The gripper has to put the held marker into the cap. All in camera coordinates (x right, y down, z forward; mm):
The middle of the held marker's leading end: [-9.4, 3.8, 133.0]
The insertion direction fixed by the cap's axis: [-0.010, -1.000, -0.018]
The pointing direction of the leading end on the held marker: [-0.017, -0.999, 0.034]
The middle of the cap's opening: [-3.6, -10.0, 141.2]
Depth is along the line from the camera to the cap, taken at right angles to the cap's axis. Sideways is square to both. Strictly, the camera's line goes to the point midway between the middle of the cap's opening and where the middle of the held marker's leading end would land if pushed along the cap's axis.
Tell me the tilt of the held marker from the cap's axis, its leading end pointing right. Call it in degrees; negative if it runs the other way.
0

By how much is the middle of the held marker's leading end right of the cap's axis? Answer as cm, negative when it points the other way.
-0.62

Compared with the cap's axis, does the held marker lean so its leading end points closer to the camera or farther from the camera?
Farther

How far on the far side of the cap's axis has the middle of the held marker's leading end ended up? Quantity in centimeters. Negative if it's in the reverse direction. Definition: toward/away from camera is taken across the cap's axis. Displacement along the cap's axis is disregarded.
-0.81
